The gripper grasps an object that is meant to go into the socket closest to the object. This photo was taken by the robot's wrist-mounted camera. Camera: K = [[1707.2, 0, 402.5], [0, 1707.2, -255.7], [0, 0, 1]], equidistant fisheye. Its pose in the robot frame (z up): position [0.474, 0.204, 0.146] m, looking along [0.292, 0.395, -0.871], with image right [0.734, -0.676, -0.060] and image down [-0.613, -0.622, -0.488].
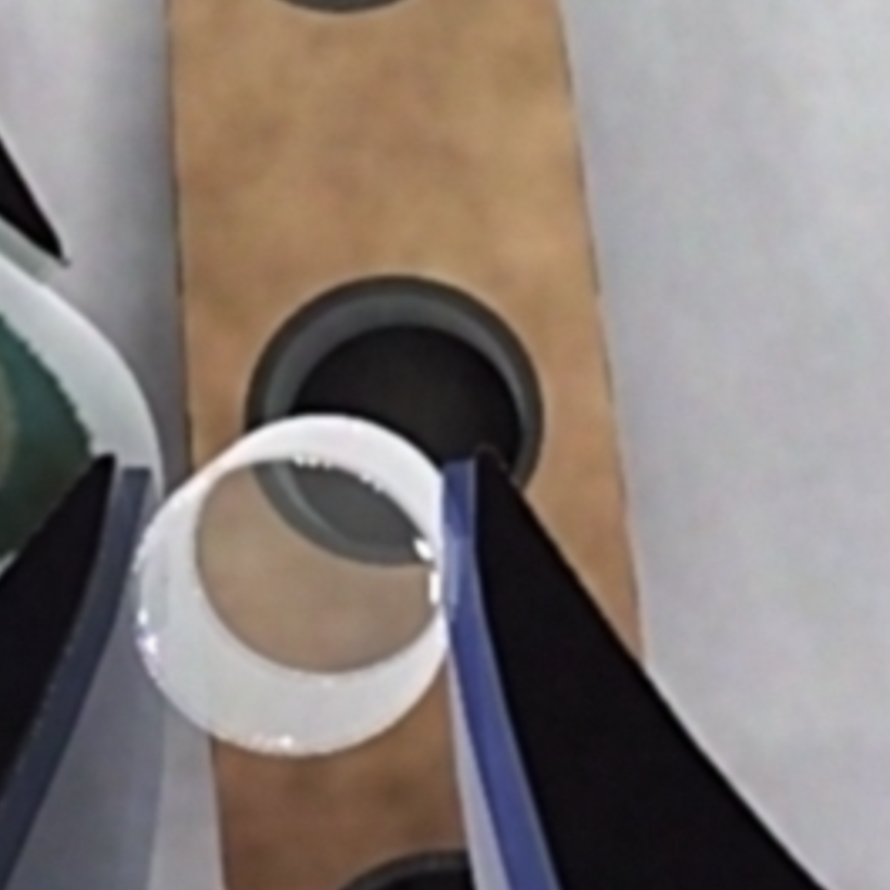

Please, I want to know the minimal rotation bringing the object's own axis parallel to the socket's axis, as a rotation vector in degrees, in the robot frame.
[-8, 6, 0]
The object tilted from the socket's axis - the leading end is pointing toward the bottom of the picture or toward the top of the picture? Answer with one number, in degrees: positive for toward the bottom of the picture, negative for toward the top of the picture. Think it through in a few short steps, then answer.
Leading end at x=323, y=551
20 mm back along its center line: x=297, y=592
If it were straight, that would be at x=290, y=538
The difference has a component of 53.9 px toward the bottom of the picture
At about 15.49 px/mm, that's 53.9 / 15.49 = 3.5 mm
Its top leans asin(3.5 / 20) = 10° that way, so its leading end points toward the top of the picture
Final answer: -10
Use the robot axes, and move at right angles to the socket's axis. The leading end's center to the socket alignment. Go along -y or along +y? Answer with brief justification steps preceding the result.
Move right ≈ 4.1 mm, along [0.74, -0.68, 0.00]
Move toward the bottom of the picture ≈ -11.9 mm, along [-0.68, -0.74, 0.00]
y: 4.1 × -0.68 + -11.9 × -0.74 = 6.0 mm
Final answer: +y
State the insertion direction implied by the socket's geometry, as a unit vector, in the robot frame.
[0.00, 0.00, -1.00]
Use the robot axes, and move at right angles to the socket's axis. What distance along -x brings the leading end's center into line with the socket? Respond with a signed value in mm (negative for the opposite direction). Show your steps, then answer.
Move right ≈ 4.1 mm, along [0.74, -0.68, 0.00]
Move toward the bottom of the picture ≈ -11.9 mm, along [-0.68, -0.74, 0.00]
x: 4.1 × 0.74 + -11.9 × -0.68 = 11.1 mm
Final answer: -11.1
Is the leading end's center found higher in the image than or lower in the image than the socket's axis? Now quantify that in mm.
11.9 mm lower
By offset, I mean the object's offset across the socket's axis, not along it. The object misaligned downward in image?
Yes
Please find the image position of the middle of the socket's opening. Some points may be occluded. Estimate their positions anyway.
x=393, y=419
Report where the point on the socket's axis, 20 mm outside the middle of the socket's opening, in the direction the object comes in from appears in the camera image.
x=375, y=388
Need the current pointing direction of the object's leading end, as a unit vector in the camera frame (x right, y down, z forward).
[0.04, 0.33, 0.94]
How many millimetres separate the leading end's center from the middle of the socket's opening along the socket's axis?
Unclear when looking along the axis: roughly 11 to 27 mm. A look from the side would help.
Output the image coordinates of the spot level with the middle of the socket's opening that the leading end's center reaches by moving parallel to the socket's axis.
x=343, y=557
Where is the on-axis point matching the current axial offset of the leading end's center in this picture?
x=379, y=396
